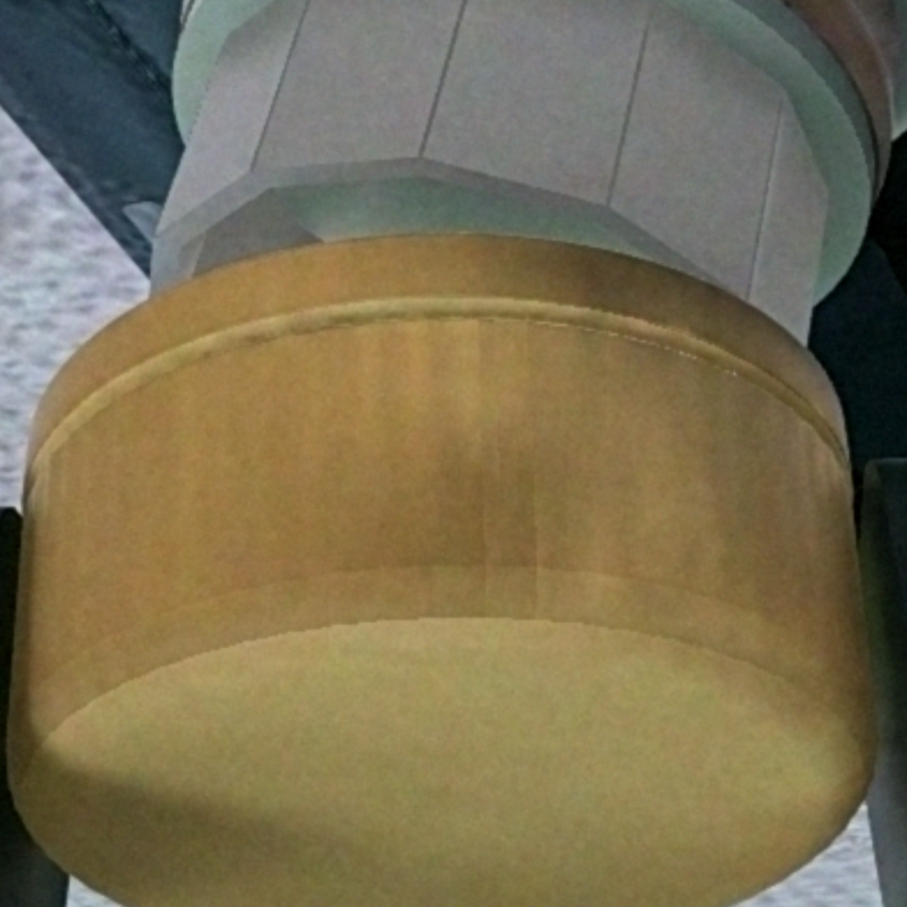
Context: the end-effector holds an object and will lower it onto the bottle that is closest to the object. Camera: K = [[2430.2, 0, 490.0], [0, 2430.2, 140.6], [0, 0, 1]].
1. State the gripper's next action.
Tilt the object's back end 13.5° left, pivoting on its leading end. Move the object 1 mm away from the camera. Then slide it straight on.
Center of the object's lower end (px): (438, 466)
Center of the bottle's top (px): (461, 366)
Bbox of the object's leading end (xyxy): [29, 228, 842, 648]
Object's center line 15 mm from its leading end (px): (443, 753)
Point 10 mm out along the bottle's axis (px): (417, 535)
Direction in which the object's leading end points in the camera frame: [-0.03, -0.79, 0.61]
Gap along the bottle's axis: 6 mm
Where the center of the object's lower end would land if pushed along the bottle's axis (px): (465, 359)
